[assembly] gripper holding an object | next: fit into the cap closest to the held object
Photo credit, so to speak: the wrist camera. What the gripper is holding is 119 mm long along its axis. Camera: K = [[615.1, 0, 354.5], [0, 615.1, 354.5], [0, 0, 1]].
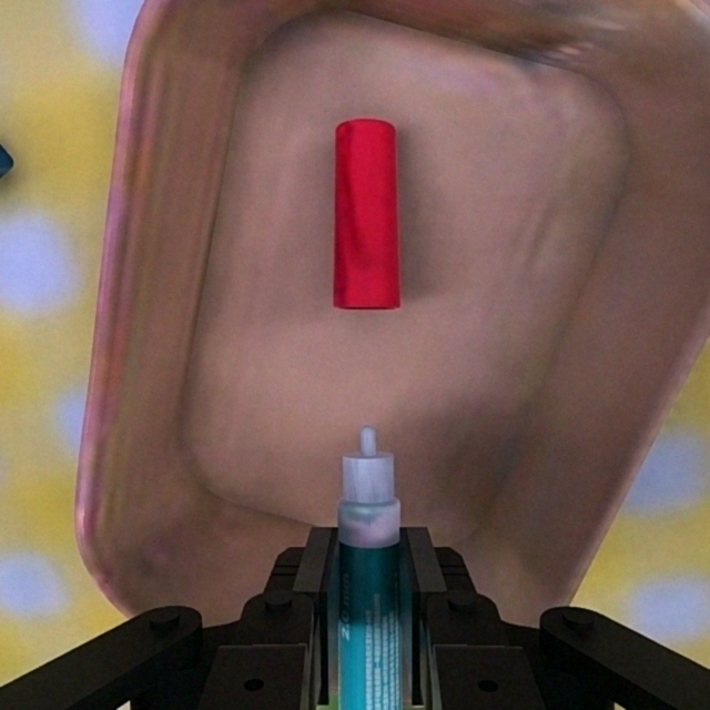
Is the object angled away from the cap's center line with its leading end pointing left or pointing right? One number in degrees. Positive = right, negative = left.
0
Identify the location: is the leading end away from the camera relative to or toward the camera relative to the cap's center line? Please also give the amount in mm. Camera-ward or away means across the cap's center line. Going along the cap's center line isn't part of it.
Unclear from this view: probably between 7.0 mm toward and 16.0 mm away. A closer look or another angle would help.
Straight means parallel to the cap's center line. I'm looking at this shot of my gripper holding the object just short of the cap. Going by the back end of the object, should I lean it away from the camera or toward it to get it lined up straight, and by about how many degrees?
Away from the camera, 2°
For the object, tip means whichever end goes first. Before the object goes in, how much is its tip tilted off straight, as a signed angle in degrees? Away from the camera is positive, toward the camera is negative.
+2°
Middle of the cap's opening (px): x=366, y=308
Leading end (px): x=367, y=424
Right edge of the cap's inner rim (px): x=395, y=307
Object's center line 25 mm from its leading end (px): x=368, y=528
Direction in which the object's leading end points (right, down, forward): [-0.01, -1.00, 0.01]
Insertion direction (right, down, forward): [0.00, -1.00, -0.03]
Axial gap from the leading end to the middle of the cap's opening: 28.2 mm
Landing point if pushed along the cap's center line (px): x=367, y=308
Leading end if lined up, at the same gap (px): x=367, y=425
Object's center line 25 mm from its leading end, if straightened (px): x=367, y=527
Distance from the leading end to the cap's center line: 1.7 mm
